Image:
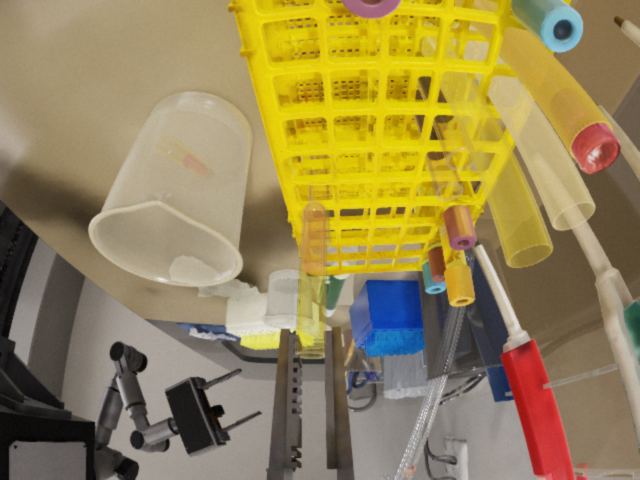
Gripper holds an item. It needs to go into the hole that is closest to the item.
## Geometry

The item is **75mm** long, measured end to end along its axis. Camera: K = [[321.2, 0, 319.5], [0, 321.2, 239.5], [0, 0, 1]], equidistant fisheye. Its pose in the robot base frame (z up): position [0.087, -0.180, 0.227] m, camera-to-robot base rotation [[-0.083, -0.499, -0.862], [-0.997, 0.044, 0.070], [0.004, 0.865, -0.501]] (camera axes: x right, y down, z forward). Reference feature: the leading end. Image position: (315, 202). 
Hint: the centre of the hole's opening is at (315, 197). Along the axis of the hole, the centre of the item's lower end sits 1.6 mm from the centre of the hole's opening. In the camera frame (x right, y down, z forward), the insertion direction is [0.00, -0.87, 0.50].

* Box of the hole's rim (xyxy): [295, 184, 333, 208]
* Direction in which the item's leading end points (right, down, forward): [0.02, -0.85, 0.53]
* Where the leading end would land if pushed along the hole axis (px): (315, 200)
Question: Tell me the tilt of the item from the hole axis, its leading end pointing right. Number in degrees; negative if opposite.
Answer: 1
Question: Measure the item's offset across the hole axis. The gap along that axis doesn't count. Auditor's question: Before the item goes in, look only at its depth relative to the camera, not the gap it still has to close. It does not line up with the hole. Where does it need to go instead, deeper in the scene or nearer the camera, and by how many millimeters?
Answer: Nearer the camera, 3 mm
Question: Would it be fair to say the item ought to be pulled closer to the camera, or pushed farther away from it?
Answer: pulled
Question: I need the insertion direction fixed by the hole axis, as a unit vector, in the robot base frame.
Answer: [0.00, 0.00, -1.00]
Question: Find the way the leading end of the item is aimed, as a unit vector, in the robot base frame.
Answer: [-0.04, -0.02, -1.00]
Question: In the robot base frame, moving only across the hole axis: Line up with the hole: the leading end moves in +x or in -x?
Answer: +x
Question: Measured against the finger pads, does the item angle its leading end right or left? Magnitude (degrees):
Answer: Right, 2 deg
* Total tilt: 2 deg
